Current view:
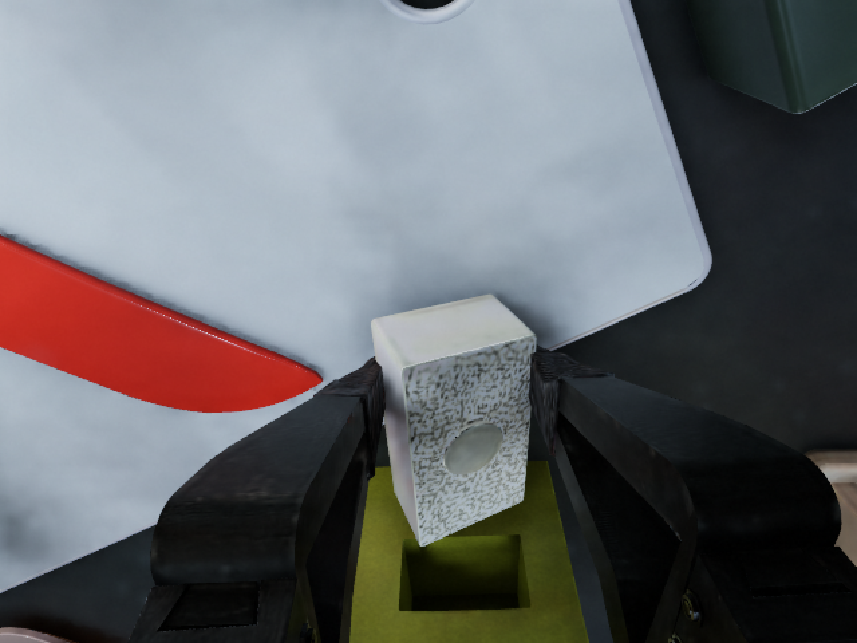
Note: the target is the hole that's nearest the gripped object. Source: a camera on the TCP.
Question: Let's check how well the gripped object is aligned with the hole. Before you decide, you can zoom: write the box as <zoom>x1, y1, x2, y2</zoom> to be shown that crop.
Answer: <zoom>290, 183, 750, 643</zoom>
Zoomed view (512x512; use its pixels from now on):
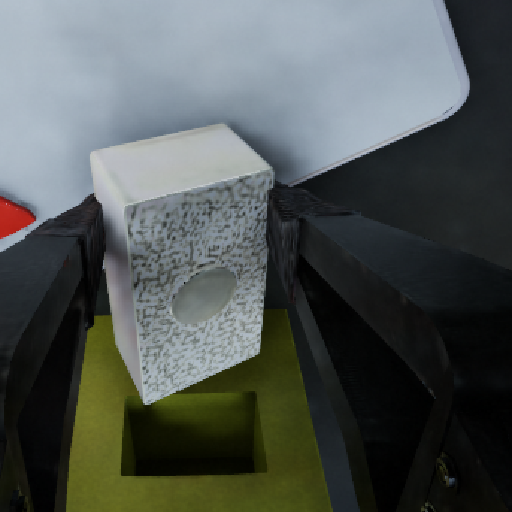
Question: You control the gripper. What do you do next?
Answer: Roll the gripped object 25° clockwise, as seen from its tail end. Shift the gripped object 19.5 mm toward the camera. Then guide it straight in.
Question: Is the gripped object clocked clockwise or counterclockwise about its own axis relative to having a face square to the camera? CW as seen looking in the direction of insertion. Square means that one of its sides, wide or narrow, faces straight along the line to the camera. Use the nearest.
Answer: Counterclockwise
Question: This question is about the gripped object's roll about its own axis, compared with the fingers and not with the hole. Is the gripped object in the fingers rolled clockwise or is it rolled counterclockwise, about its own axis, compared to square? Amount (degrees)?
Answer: 22° counterclockwise
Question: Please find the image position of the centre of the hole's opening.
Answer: (191, 431)
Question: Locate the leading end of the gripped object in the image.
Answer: (186, 349)
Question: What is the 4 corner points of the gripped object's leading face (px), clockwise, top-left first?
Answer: (115, 344), (222, 300), (260, 354), (144, 406)
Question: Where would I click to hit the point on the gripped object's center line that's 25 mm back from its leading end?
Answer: (183, 292)
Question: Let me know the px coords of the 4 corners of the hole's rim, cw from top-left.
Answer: (125, 395), (255, 391), (268, 473), (120, 477)
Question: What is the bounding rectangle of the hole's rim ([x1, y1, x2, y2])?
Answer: [120, 391, 268, 477]
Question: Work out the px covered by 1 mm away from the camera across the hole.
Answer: 3.5
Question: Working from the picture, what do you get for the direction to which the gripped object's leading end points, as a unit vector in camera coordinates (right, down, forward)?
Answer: [0.07, 0.81, 0.58]
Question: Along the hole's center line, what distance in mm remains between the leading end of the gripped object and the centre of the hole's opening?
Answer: 10.3 mm
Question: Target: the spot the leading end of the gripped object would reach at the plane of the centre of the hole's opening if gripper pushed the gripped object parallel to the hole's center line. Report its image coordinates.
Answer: (187, 370)
